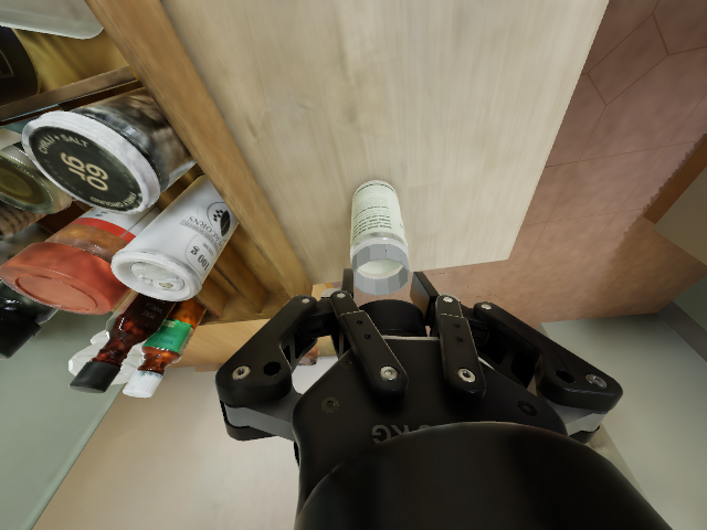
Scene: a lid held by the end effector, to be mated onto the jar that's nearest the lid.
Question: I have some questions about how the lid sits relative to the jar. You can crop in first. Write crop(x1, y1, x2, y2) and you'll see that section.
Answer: crop(330, 220, 460, 350)
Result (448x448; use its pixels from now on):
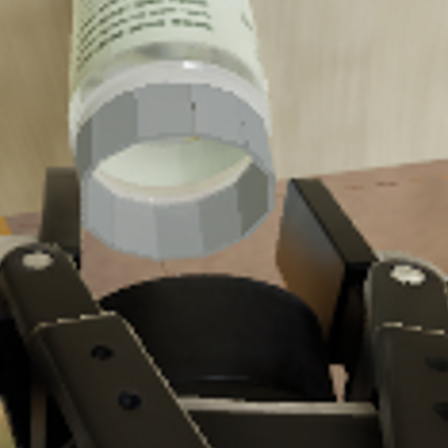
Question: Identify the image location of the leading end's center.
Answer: [190, 345]
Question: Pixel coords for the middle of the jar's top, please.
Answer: [175, 201]
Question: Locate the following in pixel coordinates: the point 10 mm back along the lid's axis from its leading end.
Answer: [195, 394]
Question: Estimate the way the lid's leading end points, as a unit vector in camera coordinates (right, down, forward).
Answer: [0.00, -0.73, 0.68]
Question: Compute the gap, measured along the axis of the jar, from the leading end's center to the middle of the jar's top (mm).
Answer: 31
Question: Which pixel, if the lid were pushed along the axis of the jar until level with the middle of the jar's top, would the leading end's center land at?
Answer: [178, 216]
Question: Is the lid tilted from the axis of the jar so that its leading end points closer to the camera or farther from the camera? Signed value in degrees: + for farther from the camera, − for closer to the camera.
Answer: 0
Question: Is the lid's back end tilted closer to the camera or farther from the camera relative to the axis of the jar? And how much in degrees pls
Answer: 0°
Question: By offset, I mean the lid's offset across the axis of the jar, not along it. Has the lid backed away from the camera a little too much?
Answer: Yes
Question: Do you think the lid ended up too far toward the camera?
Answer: No
